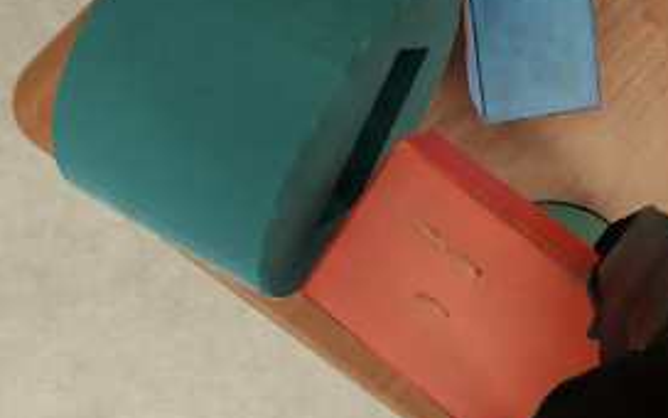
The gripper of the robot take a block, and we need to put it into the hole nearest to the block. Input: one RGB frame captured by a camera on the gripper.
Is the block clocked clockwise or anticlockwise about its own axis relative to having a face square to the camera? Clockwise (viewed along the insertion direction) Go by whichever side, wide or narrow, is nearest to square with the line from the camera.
anticlockwise
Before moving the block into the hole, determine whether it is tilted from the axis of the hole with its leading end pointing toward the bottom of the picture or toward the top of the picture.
up
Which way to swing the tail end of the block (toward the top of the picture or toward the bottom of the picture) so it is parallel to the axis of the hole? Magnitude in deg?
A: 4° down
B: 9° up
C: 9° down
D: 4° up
B
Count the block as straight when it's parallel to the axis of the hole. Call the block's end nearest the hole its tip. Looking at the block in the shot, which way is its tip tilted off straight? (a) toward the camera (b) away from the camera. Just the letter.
b
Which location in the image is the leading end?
(367, 206)
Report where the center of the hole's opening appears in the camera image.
(375, 133)
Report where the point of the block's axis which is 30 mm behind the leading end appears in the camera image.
(523, 328)
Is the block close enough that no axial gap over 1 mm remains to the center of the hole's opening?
no
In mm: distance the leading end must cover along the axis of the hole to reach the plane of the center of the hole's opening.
5.4 mm
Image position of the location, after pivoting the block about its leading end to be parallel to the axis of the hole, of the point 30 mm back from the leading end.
(540, 299)
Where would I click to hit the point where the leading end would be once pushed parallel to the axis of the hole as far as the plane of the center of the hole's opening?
(337, 189)
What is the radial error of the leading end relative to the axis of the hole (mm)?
11.0 mm
